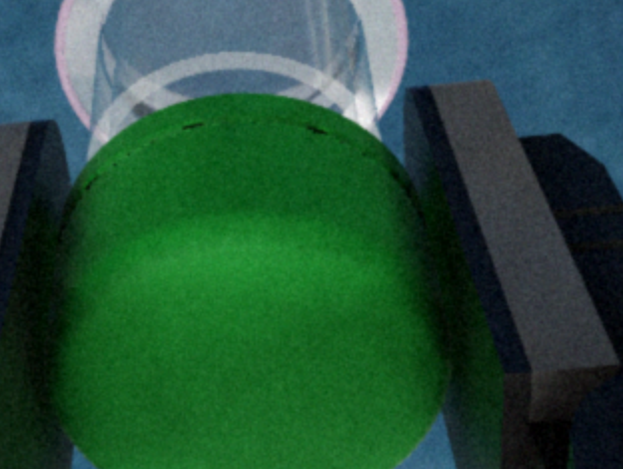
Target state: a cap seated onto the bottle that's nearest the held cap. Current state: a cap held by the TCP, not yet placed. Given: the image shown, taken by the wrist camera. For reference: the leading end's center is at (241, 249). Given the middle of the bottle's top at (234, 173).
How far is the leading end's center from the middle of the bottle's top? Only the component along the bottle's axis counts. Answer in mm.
4.1 mm
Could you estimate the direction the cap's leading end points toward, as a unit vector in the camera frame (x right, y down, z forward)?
[0.01, -0.55, 0.83]
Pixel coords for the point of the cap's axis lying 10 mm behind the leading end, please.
(245, 329)
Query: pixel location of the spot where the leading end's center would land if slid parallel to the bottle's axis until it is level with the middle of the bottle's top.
(240, 216)
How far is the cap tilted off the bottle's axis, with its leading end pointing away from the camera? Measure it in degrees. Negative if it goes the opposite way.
7.3
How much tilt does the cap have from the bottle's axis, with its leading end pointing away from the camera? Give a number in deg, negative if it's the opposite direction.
7.3
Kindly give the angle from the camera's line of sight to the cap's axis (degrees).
37.6
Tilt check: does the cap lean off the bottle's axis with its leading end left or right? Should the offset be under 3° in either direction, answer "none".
none
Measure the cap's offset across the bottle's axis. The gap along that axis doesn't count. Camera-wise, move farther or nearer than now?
Nearer
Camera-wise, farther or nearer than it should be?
Farther
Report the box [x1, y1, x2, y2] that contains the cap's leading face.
[58, 91, 425, 382]
